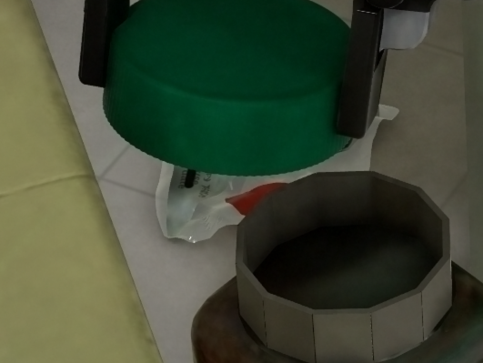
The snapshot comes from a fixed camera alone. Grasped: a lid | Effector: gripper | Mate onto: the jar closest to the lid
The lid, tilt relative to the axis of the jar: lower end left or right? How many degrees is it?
9 degrees left

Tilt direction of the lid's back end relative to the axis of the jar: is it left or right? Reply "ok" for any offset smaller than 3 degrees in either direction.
right

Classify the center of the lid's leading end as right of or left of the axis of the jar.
left

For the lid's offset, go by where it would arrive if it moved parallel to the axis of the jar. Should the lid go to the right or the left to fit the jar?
It should go to the right.

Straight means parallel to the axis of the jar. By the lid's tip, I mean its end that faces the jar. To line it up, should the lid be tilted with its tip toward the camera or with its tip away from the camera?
Tilt it 10° with its tip away from the camera.

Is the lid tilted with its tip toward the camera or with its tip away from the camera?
It's tilted 10° with its tip toward the camera.

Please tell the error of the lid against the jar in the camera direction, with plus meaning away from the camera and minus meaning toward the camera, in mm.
-1.1 mm

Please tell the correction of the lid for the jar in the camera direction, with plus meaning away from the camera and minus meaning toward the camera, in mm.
+1.1 mm
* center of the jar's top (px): (342, 241)
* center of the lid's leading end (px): (228, 111)
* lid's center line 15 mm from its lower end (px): (234, 61)
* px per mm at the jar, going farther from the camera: 2.4
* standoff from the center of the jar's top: 49.5 mm
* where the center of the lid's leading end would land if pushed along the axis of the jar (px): (241, 251)
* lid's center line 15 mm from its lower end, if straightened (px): (224, 67)
